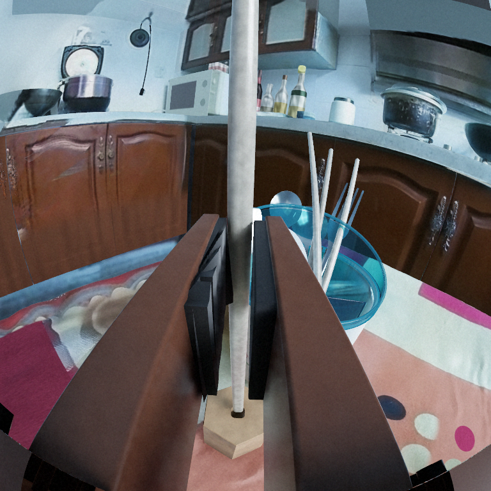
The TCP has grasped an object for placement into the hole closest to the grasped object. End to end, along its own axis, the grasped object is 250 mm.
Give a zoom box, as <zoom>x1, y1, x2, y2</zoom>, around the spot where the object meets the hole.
<zoom>190, 360, 290, 460</zoom>
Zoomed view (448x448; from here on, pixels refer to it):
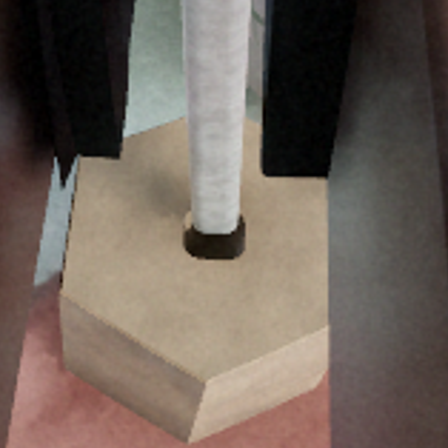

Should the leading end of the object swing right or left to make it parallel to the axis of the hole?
Left

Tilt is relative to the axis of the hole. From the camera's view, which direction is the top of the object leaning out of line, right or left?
Left

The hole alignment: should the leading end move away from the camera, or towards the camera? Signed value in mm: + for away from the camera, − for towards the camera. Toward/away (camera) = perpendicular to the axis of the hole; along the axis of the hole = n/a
-1

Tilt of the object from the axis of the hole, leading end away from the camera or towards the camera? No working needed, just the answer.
Away

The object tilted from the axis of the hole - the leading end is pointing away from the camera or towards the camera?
Away

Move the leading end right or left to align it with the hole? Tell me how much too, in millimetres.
1 mm right
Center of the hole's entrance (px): (214, 233)
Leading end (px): (215, 214)
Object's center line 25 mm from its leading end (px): (215, 154)
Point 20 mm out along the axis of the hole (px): (226, 178)
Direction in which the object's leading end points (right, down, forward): [-0.03, 0.85, 0.52]
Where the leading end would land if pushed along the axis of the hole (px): (212, 229)
